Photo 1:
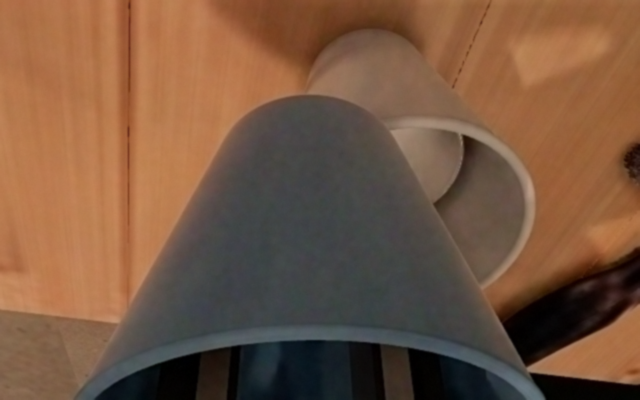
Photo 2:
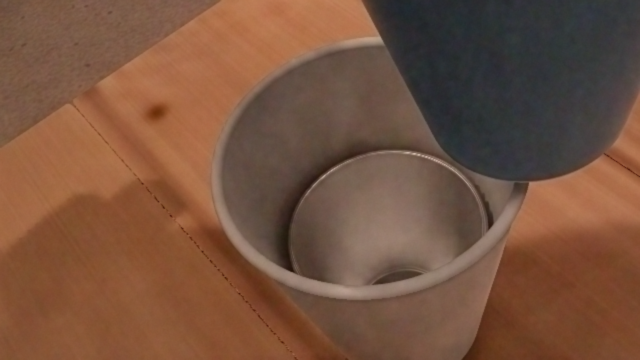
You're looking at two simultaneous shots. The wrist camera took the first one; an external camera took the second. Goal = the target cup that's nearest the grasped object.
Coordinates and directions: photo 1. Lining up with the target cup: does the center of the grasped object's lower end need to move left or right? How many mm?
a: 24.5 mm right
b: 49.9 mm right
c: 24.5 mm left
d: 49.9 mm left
a
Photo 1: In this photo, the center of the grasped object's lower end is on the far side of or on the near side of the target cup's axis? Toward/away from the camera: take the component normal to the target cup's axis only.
near side
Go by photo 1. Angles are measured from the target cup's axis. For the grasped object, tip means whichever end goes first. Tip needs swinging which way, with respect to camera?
Away from the camera.
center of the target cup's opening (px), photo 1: [397, 237]
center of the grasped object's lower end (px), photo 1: [309, 166]
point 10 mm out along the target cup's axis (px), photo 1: [401, 258]
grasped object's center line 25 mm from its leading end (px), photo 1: [309, 230]
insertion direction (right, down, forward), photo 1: [-0.03, -0.66, 0.75]
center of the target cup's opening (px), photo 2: [363, 149]
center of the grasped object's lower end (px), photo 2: [525, 111]
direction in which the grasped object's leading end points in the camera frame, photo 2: [0.25, 0.61, 0.75]
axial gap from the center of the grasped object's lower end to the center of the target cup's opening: 4.8 mm
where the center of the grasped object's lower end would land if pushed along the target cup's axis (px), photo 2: [525, 122]
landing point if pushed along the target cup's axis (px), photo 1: [309, 156]
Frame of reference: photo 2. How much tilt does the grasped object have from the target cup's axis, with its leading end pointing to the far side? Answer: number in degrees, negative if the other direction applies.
-3
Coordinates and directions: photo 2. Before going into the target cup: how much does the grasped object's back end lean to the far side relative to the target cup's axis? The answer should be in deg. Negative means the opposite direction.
+3
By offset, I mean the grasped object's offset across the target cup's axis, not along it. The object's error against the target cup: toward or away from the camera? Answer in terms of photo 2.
Away
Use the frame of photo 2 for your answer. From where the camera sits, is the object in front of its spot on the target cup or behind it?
behind
